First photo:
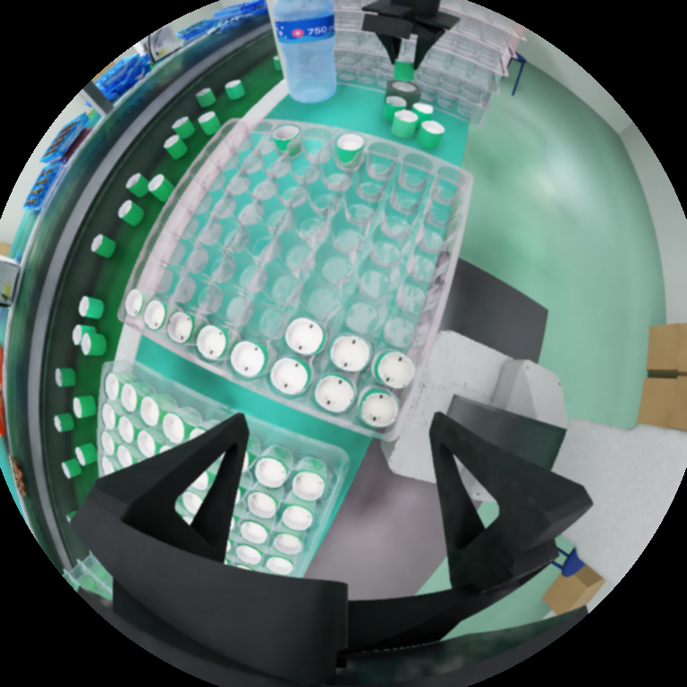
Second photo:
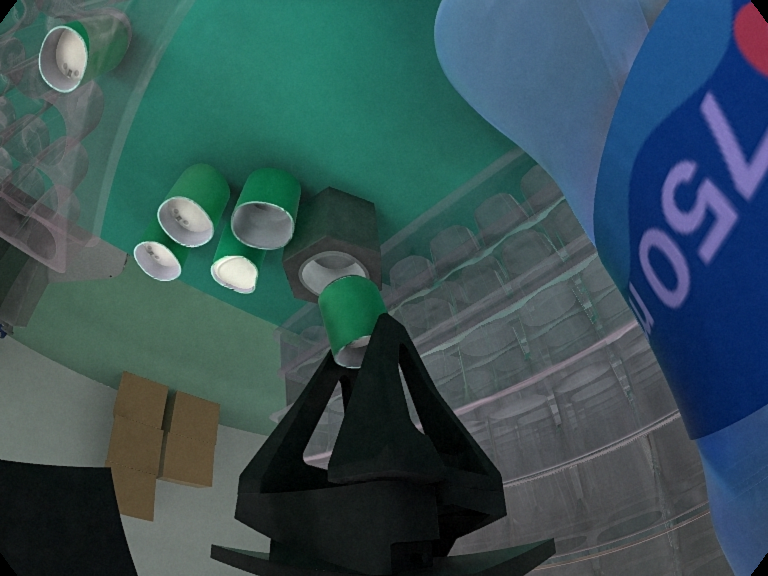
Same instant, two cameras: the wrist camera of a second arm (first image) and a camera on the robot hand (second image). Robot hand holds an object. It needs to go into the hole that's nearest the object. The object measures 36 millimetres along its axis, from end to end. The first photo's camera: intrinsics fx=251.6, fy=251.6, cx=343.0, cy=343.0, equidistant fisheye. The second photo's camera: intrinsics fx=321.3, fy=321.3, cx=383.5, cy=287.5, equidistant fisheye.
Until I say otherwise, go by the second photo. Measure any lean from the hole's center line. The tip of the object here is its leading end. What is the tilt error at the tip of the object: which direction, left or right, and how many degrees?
Left, 14°
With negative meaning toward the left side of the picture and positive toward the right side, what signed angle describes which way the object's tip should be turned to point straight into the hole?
+14°
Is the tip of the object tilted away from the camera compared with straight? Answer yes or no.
no
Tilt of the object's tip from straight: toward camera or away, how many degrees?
Toward, 2°
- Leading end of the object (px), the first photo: (403, 81)
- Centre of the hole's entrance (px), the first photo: (404, 86)
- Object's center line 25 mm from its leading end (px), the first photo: (404, 67)
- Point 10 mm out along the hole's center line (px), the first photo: (405, 81)
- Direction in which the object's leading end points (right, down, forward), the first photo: [0.04, 0.29, 0.96]
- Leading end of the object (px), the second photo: (346, 290)
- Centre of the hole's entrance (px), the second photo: (334, 277)
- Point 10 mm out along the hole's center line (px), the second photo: (334, 292)
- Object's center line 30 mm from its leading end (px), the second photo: (364, 341)
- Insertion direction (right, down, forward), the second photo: [-0.10, -0.76, 0.64]
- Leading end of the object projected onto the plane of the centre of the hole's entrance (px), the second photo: (346, 278)
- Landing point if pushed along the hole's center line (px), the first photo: (402, 84)
